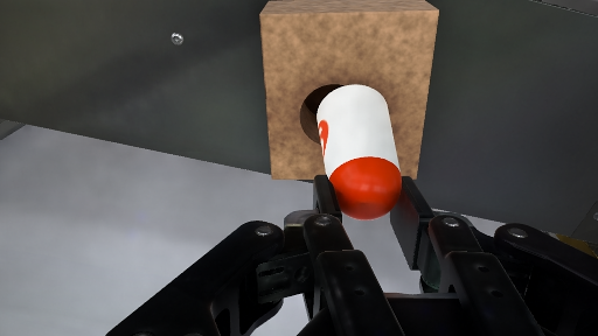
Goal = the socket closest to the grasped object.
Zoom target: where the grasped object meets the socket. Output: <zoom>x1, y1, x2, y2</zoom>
<zoom>230, 10, 460, 240</zoom>
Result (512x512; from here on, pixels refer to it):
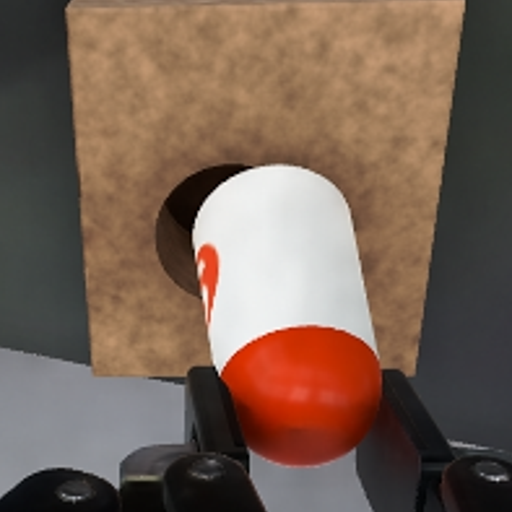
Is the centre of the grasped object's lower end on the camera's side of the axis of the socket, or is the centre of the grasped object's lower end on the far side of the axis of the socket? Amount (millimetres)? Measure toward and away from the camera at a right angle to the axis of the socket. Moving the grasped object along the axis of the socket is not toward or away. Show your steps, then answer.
Leading end at [270, 225], socket at [230, 237]
Gap along the axis ≈ 9.4 mm
Pushed straight in, it lands at [267, 208]
Its miss has a component of 22.6 px towards the camera
Scale that way ≈ 4.12 px/mm
Offset = 22.6 / 4.12 = 5.5 mm
So: camera's side, 5.5 mm
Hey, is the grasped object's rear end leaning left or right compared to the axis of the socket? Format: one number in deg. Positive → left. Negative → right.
-1
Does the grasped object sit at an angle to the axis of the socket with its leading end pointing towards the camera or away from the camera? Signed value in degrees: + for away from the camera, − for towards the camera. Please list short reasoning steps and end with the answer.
If it were straight, the grasped object would be seen about 23° from end-on
It's seen about 38° from end-on
Its rear end leans 38 - 23 = 15° away from the camera, so its leading end points towards the camera
So: -15
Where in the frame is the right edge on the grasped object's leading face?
[346, 213]
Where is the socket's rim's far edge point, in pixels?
[239, 303]
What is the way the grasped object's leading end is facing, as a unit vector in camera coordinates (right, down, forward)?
[-0.02, -0.71, 0.70]
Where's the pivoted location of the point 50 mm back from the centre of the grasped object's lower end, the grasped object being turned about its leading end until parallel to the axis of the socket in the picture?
[290, 340]
